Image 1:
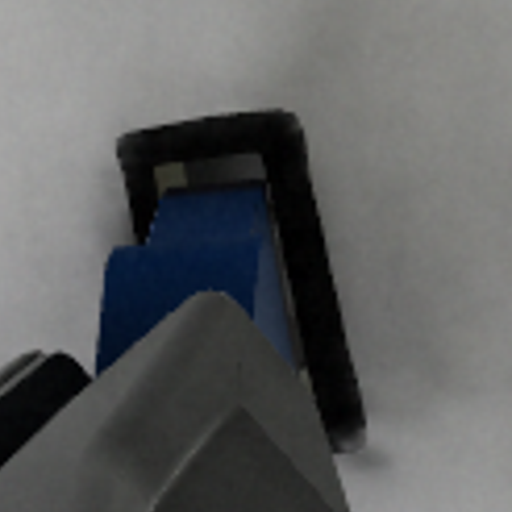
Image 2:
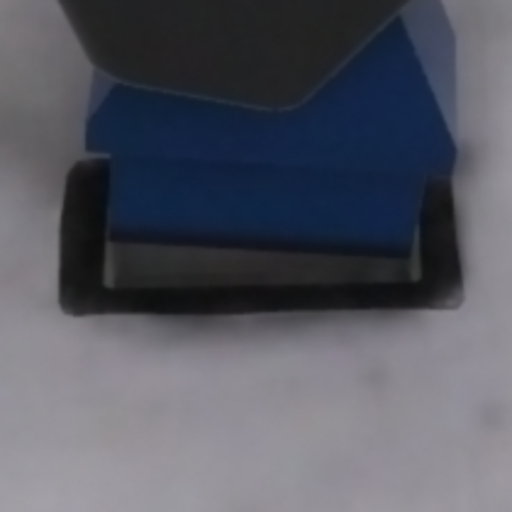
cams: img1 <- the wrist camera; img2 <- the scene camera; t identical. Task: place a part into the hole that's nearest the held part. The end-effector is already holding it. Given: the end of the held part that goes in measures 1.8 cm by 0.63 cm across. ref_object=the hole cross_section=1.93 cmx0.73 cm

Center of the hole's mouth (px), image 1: (235, 297)
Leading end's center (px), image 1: (238, 311)
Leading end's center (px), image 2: (263, 209)
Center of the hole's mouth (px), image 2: (264, 237)
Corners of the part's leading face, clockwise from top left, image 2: (117, 159), (410, 178), (410, 259), (107, 242)
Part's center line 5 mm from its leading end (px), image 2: (269, 158)
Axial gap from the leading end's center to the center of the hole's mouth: 2.2 mm
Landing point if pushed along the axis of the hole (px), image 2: (263, 231)
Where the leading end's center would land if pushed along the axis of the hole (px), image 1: (243, 296)

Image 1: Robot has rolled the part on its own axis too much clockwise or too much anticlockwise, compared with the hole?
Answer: clockwise

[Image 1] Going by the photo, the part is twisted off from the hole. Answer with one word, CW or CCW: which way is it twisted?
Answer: CW

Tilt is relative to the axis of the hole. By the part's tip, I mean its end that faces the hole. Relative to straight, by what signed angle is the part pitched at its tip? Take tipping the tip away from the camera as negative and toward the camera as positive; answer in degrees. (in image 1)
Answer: +3°

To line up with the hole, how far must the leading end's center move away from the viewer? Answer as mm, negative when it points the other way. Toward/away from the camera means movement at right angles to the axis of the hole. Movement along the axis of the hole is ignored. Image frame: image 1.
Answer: 0.3

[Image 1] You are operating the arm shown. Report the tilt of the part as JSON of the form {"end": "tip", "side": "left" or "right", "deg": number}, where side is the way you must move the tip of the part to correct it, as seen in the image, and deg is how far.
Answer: {"end": "tip", "side": "right", "deg": 2}

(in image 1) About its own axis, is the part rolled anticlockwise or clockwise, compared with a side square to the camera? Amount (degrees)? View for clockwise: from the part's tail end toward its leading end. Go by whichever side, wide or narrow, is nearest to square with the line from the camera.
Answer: Anticlockwise, 23°
